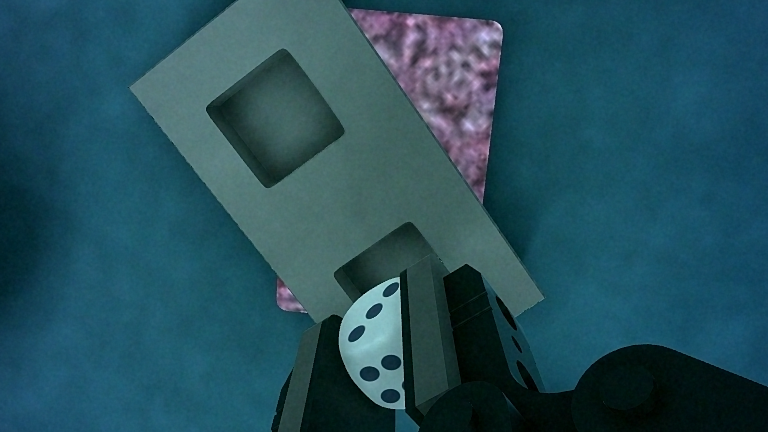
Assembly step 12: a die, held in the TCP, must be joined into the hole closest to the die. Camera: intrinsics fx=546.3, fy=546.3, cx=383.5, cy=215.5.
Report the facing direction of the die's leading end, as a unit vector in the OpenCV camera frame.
[-0.01, -0.44, 0.90]

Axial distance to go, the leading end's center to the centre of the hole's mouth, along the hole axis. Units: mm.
18.4 mm

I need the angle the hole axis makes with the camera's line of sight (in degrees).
20

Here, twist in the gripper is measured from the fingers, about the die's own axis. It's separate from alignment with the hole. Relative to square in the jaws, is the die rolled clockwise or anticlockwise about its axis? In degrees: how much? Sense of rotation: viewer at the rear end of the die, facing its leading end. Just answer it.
1 degree clockwise

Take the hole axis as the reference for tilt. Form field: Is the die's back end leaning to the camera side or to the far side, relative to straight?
The back end leans 14° to the far side.

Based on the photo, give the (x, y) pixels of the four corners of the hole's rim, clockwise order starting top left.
(330, 273), (410, 218), (466, 294), (387, 346)

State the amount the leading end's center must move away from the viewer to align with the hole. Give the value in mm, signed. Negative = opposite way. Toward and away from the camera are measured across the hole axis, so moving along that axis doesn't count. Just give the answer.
0.3

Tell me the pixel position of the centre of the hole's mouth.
(398, 284)

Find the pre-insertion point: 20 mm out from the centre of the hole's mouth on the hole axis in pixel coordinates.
(400, 317)

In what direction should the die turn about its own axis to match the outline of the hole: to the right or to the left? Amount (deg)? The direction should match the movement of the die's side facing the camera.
0 degrees

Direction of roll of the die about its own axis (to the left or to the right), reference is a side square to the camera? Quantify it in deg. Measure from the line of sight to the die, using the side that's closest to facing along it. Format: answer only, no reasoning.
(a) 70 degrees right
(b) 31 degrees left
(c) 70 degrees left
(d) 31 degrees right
b

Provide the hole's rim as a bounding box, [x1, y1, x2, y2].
[330, 218, 466, 346]

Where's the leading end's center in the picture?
(398, 313)

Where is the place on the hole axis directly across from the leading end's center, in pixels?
(400, 314)

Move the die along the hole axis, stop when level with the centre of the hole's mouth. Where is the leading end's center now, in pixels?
(397, 283)

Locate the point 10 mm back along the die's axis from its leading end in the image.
(400, 344)
